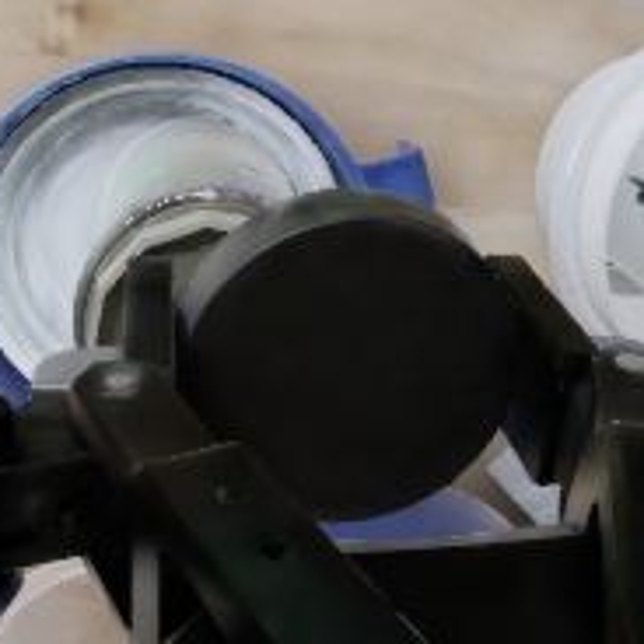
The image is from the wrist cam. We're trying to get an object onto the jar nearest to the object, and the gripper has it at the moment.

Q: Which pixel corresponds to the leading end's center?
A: (339, 343)
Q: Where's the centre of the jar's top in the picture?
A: (214, 344)
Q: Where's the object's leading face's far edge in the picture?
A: (373, 474)
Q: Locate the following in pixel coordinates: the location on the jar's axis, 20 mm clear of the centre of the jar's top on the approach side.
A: (221, 391)
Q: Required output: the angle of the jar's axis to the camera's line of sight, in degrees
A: 21°
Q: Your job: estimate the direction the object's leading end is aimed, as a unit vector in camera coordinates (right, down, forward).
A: [-0.06, -0.23, 0.97]
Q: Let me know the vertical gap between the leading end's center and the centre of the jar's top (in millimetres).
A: 20.1 mm
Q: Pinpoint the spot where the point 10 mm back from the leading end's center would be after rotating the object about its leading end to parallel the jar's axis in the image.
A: (351, 368)
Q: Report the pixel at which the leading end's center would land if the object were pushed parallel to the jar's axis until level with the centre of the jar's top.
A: (320, 301)
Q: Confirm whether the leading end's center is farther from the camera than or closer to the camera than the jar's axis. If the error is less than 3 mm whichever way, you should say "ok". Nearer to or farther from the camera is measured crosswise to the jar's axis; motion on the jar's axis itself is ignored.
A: ok
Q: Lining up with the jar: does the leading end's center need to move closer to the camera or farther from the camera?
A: farther
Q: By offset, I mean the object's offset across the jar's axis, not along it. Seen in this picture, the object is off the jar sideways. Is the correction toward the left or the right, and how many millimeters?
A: Toward the left, 19.2 mm
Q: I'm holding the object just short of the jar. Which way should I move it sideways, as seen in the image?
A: Left.
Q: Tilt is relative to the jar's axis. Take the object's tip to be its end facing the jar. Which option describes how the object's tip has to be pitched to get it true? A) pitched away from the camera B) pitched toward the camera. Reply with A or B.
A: A
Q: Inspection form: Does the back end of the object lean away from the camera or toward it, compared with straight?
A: The back end leans 5° away from the camera.
